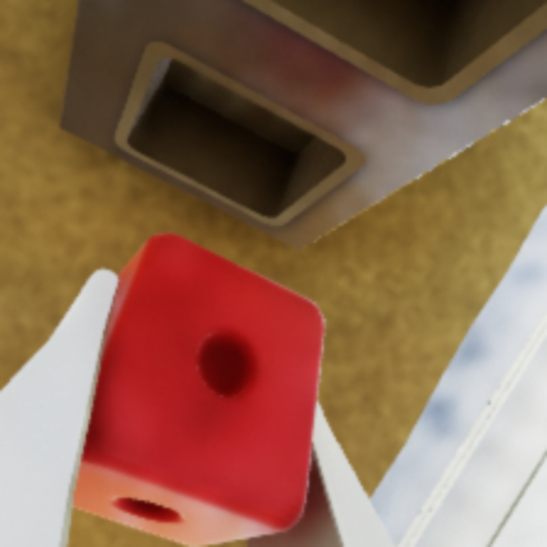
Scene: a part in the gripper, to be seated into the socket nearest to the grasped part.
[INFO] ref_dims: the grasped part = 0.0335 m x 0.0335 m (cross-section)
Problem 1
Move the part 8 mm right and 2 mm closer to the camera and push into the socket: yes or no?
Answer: No. That move goes the wrong way. Tilt the part's rear end 5 degrees left and 13 degrees farther from the camera, pivoting on its leading end. Turn it 5 degrees counterclockwise, as seen from its rear end. Shift the part 8 mm left and 2 mm closer to the camera. Then guide it straight in.
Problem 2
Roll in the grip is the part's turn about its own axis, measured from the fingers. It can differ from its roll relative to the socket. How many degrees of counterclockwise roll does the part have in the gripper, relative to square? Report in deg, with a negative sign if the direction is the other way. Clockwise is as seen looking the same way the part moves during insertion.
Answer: +3
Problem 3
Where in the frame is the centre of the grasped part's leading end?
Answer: x=206, y=300
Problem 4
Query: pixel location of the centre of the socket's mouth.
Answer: x=225, y=150
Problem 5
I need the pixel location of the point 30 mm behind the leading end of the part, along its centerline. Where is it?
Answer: x=155, y=482
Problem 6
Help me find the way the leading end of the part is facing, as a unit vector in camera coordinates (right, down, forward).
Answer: [0.17, -0.68, 0.71]
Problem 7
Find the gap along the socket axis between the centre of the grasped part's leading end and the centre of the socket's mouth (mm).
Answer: 29 mm
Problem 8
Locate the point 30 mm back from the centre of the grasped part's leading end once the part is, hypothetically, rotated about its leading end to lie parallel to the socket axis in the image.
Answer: x=132, y=480
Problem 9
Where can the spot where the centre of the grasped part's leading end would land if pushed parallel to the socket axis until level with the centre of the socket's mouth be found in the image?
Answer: x=259, y=171
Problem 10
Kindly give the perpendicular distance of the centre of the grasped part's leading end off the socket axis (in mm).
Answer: 9 mm
